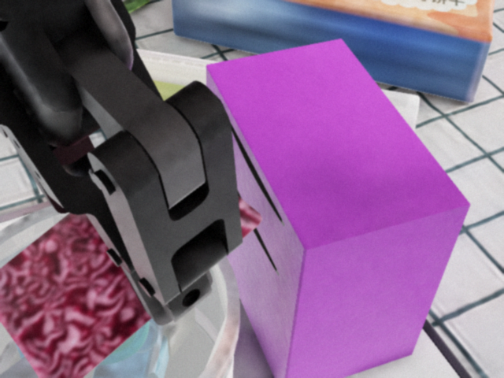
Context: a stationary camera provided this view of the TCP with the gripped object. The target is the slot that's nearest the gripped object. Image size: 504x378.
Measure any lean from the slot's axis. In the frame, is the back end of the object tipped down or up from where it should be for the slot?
down

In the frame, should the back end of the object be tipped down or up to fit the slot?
up

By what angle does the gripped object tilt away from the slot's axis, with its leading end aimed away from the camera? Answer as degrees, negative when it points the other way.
0

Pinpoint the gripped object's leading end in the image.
(214, 175)

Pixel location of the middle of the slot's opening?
(250, 165)

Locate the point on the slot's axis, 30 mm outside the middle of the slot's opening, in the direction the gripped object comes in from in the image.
(169, 184)

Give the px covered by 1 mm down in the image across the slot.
2.8

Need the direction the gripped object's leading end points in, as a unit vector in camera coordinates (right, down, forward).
[0.73, -0.64, 0.23]

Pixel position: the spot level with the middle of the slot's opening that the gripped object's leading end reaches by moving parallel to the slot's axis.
(250, 166)
